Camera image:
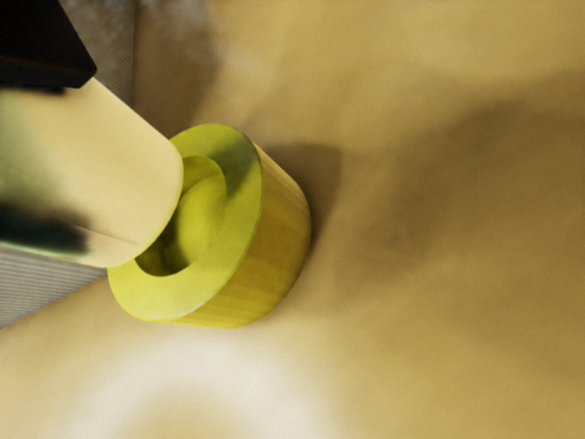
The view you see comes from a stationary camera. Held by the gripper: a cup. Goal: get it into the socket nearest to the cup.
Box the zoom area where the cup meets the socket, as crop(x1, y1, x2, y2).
crop(0, 50, 360, 410)
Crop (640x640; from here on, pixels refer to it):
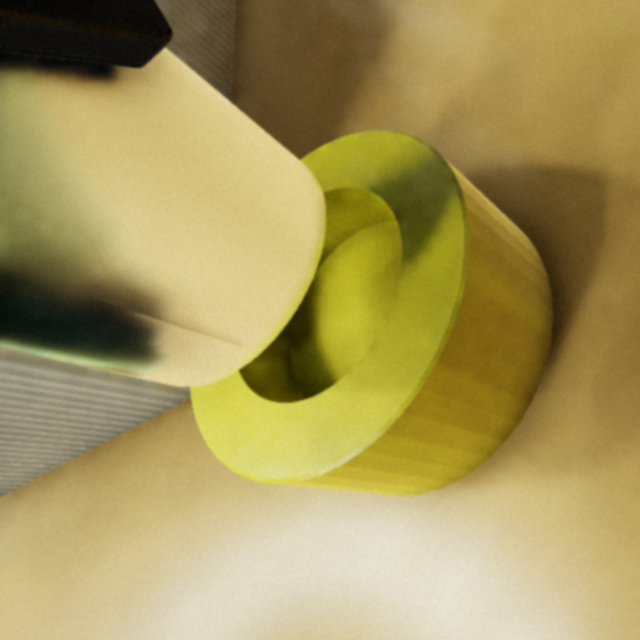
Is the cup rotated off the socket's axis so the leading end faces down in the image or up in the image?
down
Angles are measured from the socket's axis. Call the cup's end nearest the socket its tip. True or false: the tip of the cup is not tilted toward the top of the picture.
True
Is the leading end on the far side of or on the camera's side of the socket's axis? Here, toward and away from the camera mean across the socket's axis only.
camera's side
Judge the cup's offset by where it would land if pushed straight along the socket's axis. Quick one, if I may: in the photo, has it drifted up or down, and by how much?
Down, 2.9 mm
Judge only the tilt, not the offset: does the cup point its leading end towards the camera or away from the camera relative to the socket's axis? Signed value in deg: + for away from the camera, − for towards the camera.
-3
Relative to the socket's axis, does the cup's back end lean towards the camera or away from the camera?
away
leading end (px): [248, 274]
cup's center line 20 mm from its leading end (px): [154, 227]
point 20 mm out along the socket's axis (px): [240, 255]
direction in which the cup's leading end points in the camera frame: [0.50, 0.39, 0.77]
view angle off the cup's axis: 62 degrees
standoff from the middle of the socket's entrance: 18.8 mm
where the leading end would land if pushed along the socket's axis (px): [315, 304]
